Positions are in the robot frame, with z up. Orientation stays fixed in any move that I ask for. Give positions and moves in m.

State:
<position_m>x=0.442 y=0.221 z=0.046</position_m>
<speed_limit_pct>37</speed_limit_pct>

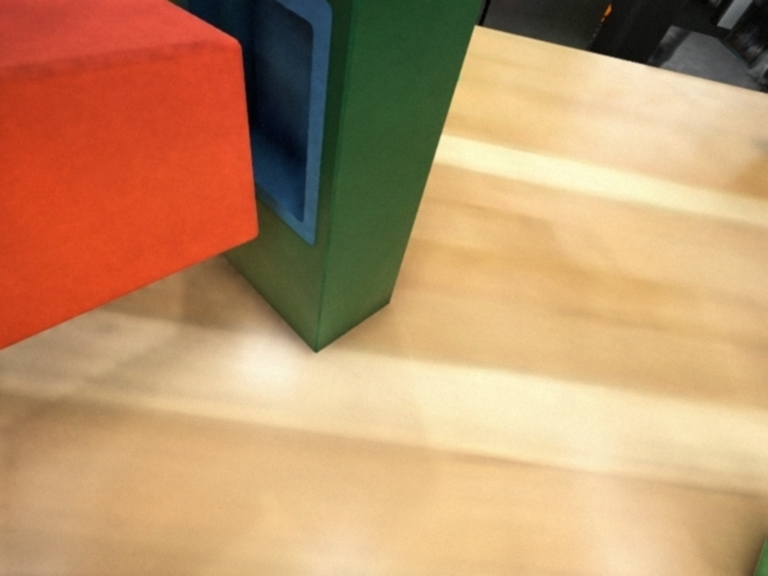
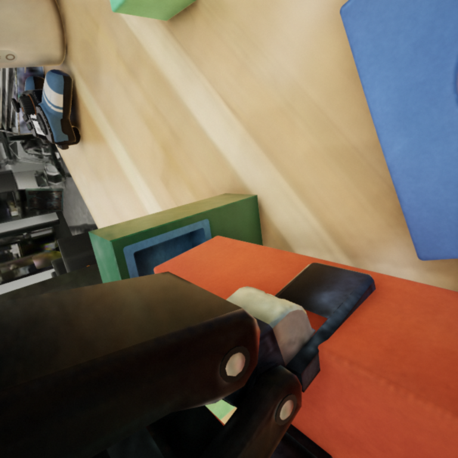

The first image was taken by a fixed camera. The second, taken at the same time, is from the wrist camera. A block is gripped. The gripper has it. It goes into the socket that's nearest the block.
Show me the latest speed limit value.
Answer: 37%

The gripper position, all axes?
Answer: x=0.442 y=0.221 z=0.046

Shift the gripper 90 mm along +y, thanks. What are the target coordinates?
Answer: x=0.442 y=0.311 z=0.046
